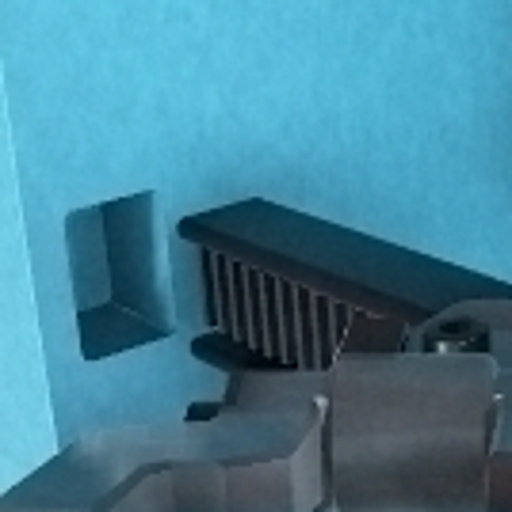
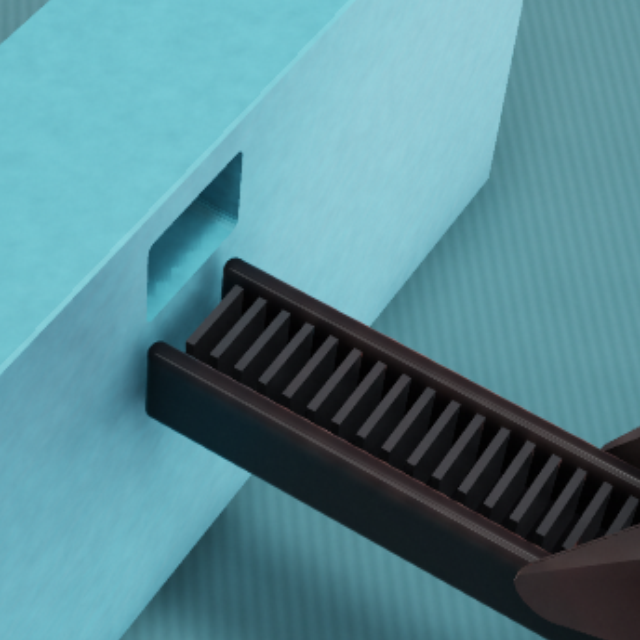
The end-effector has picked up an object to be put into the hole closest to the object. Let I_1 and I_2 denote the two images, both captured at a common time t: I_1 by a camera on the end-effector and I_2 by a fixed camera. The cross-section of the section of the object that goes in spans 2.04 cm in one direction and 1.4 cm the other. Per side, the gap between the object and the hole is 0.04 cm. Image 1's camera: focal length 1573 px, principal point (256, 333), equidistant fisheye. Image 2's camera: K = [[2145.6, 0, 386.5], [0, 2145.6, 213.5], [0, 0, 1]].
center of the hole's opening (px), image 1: (121, 275)
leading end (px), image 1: (222, 275)
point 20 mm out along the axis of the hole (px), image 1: (202, 313)
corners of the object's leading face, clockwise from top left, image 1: (171, 217), (258, 192), (270, 330), (186, 358)
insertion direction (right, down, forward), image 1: [-0.56, -0.26, 0.79]
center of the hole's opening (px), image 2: (194, 236)
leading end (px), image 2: (186, 332)
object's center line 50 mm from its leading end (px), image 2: (523, 515)
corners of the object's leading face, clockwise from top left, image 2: (232, 249), (227, 317), (140, 416), (142, 348)
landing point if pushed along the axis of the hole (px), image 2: (176, 326)
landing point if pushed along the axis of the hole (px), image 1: (215, 272)

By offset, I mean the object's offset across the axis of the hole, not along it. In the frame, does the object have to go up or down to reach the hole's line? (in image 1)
It has to go down in the frame.

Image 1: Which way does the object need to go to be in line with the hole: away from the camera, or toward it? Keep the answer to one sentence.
It needs to go toward the camera.

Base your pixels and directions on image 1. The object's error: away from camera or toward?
Away from the camera.

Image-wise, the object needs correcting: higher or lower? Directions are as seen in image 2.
Higher

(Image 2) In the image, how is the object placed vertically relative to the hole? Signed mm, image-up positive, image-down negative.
-11 mm
